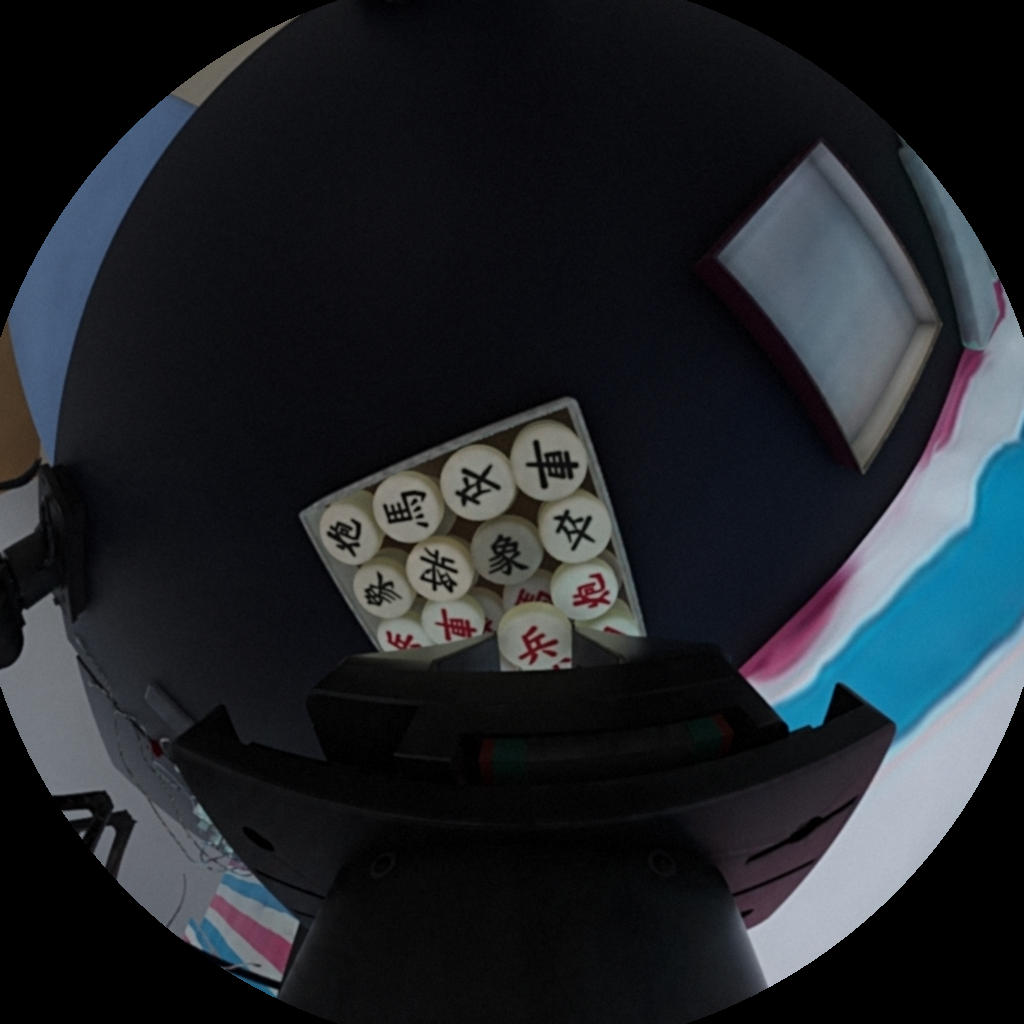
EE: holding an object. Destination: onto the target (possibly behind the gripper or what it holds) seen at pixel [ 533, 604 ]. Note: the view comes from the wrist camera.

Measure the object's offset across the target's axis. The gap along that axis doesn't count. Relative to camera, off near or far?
Near

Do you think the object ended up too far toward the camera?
Yes

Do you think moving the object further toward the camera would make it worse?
Yes
